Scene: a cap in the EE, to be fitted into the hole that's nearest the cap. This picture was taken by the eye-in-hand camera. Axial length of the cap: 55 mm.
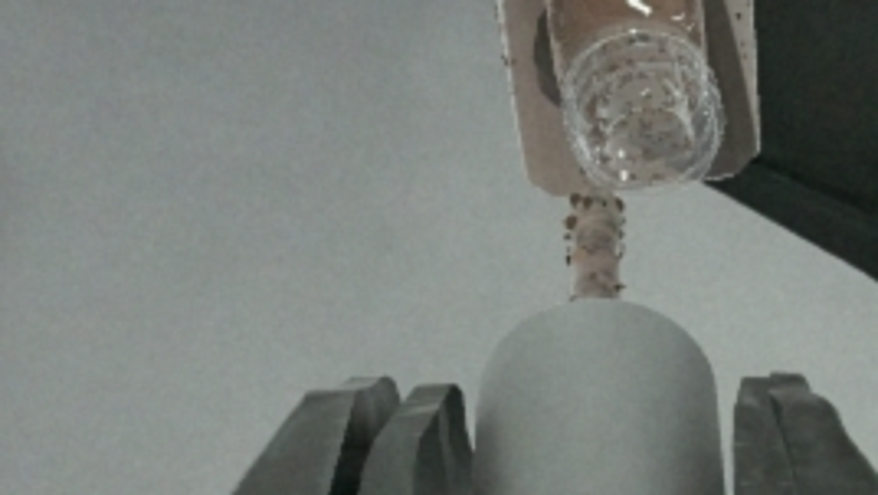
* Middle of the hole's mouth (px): (649, 145)
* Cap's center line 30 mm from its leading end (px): (596, 451)
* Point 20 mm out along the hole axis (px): (676, 313)
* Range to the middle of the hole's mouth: 18.5 cm
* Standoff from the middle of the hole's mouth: 10.7 mm
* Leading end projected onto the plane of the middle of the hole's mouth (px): (583, 120)

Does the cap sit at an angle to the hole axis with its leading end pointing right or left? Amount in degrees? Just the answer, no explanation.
Right, 3.0°

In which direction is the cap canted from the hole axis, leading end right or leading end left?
Right

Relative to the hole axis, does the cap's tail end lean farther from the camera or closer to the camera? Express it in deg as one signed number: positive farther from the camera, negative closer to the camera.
-7.7

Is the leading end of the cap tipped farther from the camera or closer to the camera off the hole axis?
Farther

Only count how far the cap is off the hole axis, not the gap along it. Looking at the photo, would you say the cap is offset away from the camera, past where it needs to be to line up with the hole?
No
